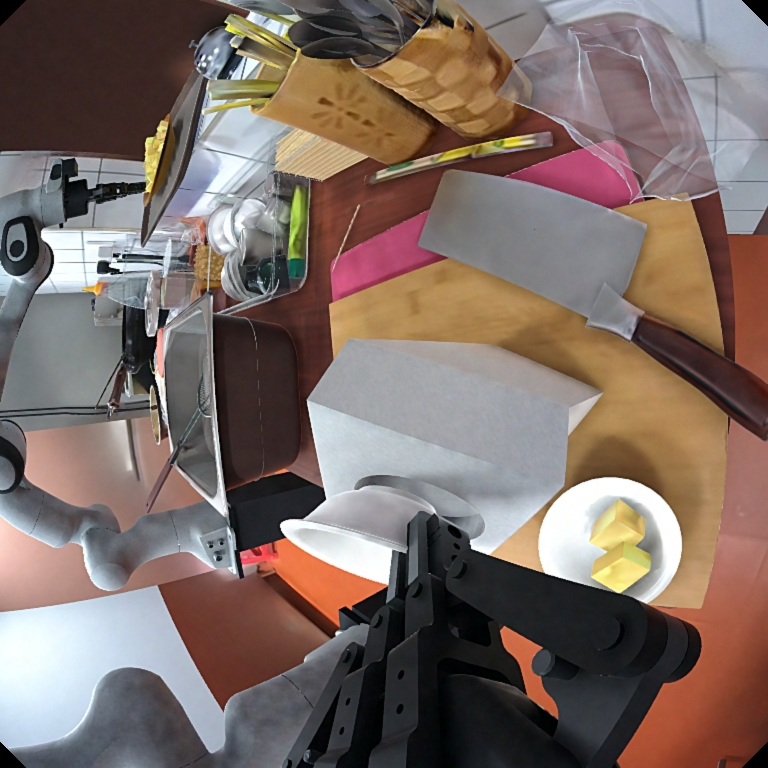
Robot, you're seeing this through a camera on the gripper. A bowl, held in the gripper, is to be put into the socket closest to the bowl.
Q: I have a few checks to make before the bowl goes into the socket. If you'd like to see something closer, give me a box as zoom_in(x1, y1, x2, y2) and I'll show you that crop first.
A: zoom_in(280, 340, 600, 660)
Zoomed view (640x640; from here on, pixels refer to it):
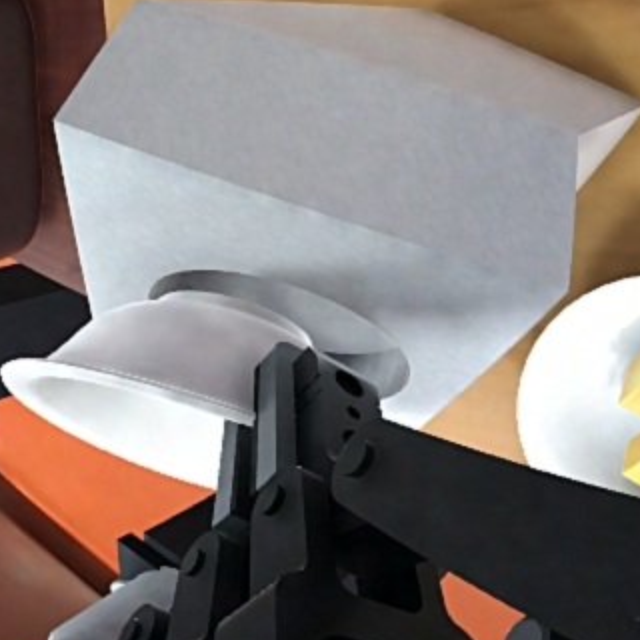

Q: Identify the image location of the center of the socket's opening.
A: [275, 345]

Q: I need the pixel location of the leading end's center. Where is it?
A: [233, 329]

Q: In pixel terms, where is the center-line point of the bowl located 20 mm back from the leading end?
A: [209, 402]

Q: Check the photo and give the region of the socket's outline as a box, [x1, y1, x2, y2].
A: [148, 269, 409, 403]

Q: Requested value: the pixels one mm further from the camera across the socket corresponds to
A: 1.4

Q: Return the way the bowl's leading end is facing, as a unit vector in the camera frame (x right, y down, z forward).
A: [0.30, -0.73, 0.61]

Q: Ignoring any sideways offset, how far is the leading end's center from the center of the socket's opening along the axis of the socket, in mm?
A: 3.1 mm

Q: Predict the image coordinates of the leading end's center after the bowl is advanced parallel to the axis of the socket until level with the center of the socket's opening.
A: [237, 319]

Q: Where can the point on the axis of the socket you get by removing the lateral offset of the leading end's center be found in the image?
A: [271, 356]

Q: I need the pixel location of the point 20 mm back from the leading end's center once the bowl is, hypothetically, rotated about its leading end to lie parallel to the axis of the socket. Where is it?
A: [204, 399]

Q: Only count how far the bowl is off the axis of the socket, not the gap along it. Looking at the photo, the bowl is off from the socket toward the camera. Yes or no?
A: Yes

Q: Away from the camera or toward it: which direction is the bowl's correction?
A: Away from the camera.

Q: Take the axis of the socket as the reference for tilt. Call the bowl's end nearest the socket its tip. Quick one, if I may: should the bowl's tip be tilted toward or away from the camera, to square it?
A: Away

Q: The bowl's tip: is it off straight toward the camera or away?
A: Toward, by 2°.

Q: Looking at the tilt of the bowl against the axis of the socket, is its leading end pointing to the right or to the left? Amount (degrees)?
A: 4 degrees left
